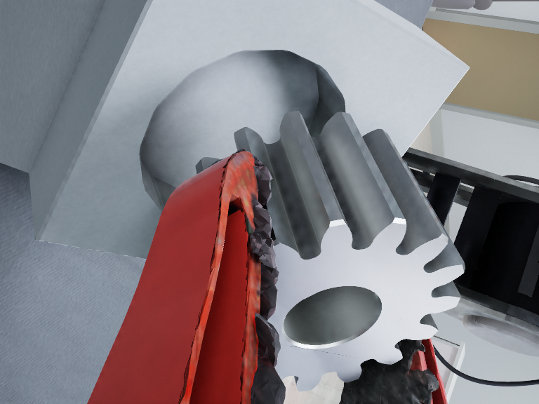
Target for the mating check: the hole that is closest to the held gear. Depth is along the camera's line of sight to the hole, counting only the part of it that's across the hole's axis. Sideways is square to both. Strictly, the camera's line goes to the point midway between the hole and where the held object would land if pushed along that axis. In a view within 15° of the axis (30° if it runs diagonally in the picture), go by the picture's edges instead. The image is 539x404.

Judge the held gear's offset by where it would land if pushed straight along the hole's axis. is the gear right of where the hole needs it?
yes
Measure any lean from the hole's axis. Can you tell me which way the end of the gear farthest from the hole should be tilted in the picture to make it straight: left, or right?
Right
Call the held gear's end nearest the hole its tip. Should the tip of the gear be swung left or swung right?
It should be swung left.
